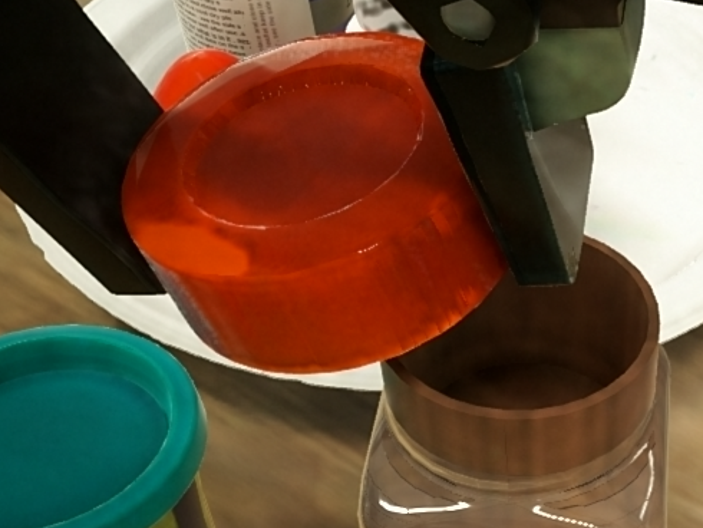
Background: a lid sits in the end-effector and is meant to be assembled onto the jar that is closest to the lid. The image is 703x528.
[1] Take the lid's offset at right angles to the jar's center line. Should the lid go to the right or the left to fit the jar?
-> It should go to the right.
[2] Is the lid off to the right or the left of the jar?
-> It's off to the left.
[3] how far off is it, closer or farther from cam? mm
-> farther, 6.8 mm
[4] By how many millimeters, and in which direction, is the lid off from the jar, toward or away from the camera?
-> 6.8 mm away from the camera
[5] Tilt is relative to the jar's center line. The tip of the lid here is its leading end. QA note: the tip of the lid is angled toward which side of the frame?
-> Right
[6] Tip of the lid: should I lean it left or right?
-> Left.
